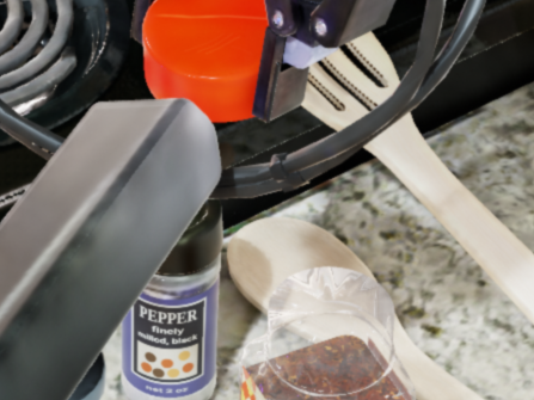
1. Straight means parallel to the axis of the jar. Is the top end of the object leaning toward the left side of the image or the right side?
Left side
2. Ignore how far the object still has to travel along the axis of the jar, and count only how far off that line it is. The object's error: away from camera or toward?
Toward the camera.
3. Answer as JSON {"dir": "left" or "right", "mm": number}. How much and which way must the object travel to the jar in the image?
{"dir": "right", "mm": 46}
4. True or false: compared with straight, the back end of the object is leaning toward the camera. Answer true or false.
true
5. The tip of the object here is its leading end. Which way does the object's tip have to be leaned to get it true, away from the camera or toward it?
Toward
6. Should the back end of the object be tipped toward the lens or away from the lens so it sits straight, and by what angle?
Away from the lens, 4.9°
